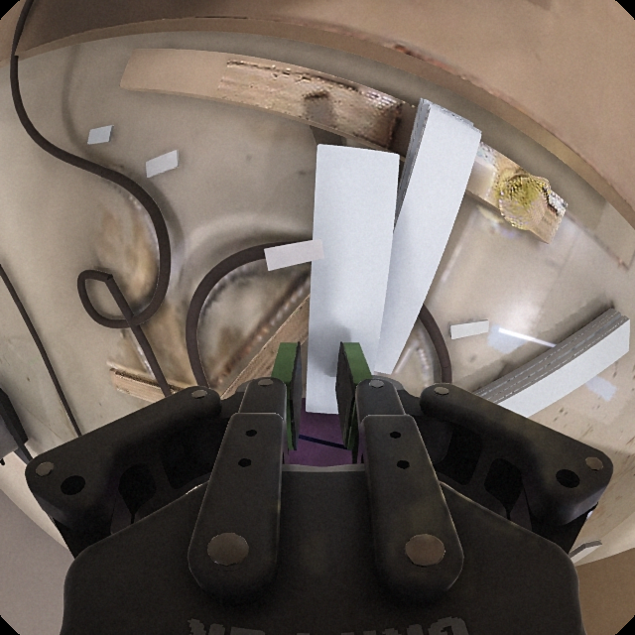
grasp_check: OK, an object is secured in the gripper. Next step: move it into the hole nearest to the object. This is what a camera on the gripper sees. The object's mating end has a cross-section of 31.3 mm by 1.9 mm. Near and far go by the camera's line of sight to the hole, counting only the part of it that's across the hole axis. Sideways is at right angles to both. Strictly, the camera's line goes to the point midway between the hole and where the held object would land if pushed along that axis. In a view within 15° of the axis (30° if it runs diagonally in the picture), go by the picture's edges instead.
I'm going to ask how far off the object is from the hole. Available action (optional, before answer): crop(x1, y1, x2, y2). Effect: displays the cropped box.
crop(170, 200, 540, 570)
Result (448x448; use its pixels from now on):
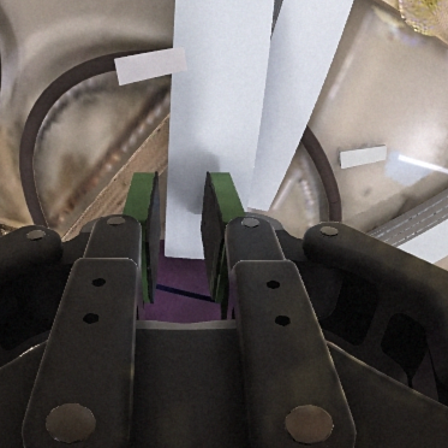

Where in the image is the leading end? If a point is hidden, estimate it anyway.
(201, 258)

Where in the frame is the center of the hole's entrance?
(191, 294)

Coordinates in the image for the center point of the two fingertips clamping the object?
(181, 202)

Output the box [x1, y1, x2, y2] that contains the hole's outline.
[152, 283, 228, 305]

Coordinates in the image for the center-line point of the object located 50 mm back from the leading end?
(211, 145)

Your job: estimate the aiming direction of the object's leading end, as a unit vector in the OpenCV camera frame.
[-0.05, 0.95, 0.31]

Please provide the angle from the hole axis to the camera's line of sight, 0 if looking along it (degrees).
40°

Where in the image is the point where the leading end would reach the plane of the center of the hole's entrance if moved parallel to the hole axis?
(195, 269)

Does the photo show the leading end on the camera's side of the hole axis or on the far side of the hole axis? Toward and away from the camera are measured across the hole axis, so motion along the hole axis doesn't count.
far side

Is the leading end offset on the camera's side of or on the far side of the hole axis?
far side

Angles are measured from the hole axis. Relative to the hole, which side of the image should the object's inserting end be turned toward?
Left

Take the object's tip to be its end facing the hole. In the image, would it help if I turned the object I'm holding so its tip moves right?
No

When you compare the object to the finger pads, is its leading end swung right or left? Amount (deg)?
left, 2°

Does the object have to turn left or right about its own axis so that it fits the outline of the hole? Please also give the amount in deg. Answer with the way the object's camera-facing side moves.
left, 2°

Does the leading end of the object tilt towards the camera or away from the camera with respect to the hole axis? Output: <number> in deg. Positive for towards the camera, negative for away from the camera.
6

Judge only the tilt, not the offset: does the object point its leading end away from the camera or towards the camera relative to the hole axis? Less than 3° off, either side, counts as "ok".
towards

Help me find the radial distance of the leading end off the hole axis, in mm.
14.3 mm
